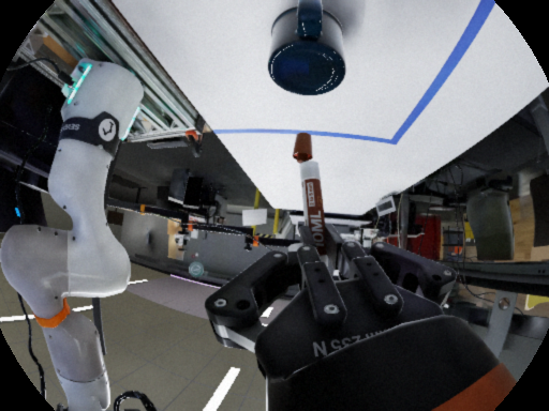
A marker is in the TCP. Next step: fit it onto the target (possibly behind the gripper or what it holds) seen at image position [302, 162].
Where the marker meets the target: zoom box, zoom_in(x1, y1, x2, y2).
zoom_in(250, 120, 360, 230)
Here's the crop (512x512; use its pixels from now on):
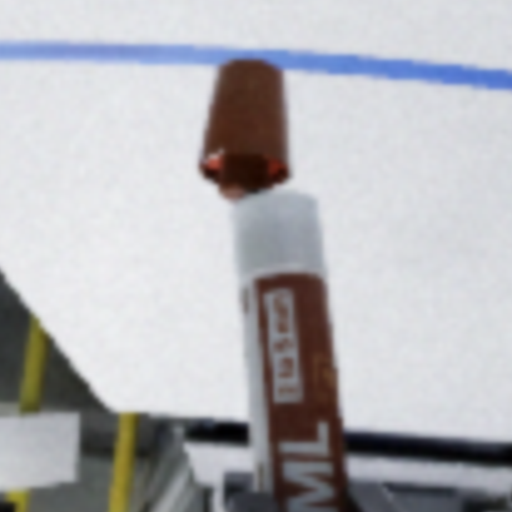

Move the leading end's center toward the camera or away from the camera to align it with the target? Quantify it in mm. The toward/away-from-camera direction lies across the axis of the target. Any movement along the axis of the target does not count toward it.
Unclear from this view: probably between 4.0 mm toward and 7.0 mm away. A closer look or another angle would help.

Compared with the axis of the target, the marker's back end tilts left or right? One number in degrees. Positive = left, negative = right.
-8.8

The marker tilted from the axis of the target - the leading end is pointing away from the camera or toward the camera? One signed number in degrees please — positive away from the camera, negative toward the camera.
1.6

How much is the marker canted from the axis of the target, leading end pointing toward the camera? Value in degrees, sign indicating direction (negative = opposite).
-1.6

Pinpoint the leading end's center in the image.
(274, 208)

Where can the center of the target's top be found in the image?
(243, 196)

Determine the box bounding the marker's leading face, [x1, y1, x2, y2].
[229, 189, 318, 225]

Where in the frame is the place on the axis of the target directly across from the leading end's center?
(242, 207)

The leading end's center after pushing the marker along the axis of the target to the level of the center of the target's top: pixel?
(274, 197)

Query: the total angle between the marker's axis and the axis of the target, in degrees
9.0°
